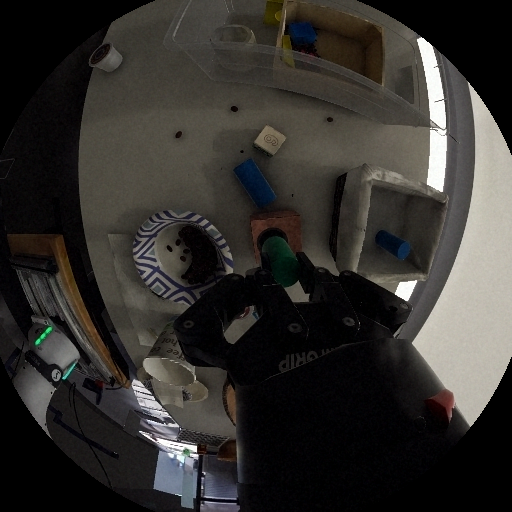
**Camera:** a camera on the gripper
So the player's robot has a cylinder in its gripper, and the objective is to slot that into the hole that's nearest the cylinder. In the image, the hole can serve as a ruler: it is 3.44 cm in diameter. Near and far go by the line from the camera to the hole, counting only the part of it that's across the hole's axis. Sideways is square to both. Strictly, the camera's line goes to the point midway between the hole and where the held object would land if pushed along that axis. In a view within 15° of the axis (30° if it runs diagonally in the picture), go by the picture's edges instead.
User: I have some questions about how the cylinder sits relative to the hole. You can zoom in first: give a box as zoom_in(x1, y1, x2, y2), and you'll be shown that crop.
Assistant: zoom_in(230, 190, 330, 290)
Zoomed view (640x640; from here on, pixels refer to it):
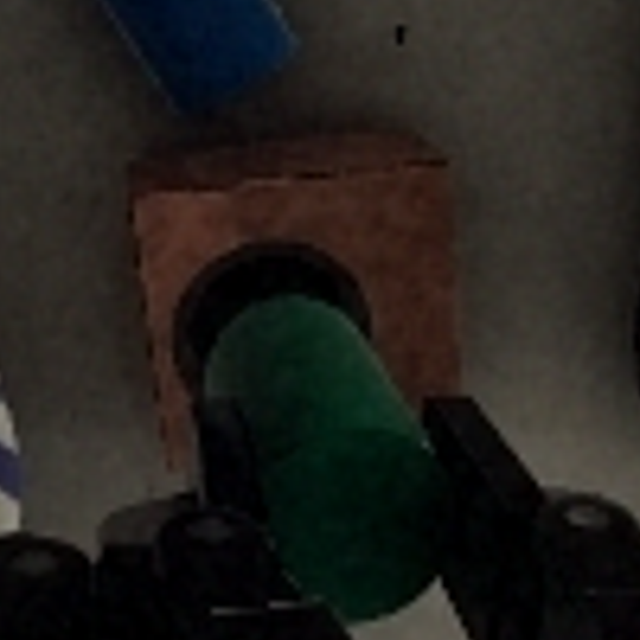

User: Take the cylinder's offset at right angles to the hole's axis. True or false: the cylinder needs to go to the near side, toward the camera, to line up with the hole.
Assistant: False

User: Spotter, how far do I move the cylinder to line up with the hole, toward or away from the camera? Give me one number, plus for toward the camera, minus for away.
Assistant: -5.5 mm

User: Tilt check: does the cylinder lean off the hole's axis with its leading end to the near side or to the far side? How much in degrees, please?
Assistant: Far side, 2°
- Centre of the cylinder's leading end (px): [288, 374]
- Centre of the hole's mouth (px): [272, 338]
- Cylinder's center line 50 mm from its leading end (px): [340, 500]
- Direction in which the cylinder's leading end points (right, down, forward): [-0.05, -0.38, 0.92]

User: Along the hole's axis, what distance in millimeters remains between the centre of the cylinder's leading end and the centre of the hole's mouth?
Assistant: Hard to tell at this size: roughly 18 to 43 mm. A closer look would settle it.
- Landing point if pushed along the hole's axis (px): [264, 313]
